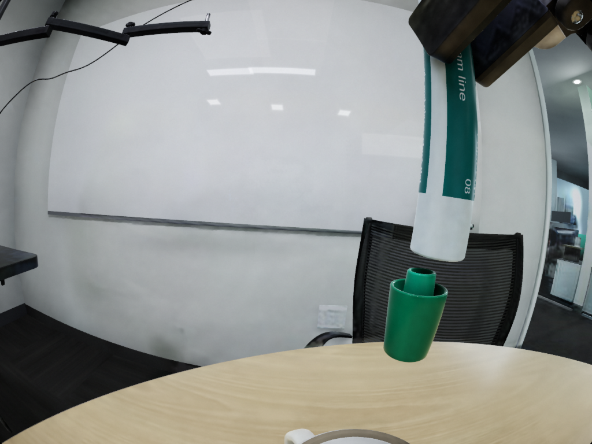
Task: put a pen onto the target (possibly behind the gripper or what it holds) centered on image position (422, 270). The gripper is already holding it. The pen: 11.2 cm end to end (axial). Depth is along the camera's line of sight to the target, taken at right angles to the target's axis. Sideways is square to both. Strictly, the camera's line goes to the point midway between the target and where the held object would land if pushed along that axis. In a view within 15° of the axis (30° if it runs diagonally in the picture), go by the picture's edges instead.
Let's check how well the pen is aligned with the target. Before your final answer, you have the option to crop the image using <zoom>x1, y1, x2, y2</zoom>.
<zoom>380, 150, 520, 290</zoom>
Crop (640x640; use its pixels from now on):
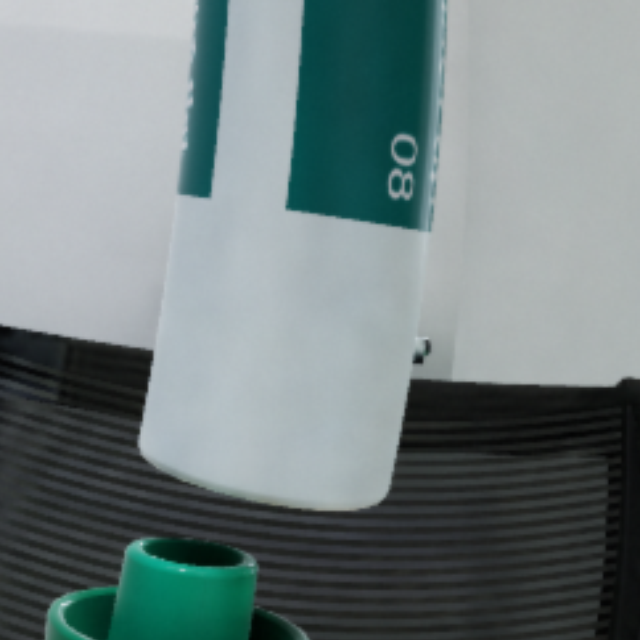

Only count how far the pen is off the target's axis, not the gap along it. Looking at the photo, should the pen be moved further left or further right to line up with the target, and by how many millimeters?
Further left, 4.0 mm

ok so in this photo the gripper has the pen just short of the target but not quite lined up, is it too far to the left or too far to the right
too far to the right

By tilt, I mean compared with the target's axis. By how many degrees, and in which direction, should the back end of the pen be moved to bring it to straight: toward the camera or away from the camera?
4°, away from the camera

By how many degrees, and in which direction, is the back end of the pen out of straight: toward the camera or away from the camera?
4°, toward the camera

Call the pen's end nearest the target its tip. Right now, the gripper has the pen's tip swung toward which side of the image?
Left

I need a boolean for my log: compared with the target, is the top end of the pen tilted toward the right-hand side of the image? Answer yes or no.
yes

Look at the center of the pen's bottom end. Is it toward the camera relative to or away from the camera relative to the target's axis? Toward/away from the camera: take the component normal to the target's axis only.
away

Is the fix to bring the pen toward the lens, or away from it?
Toward the lens, 3.5 mm.

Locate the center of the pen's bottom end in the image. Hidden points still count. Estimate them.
x=262, y=473

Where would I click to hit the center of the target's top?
x=193, y=552

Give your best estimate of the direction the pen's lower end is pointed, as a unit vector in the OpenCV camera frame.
[-0.08, 0.98, 0.17]

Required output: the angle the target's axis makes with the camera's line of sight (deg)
77

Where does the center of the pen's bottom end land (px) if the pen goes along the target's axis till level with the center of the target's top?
x=250, y=548

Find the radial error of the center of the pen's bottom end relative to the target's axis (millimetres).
5.3

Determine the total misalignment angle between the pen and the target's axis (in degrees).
5
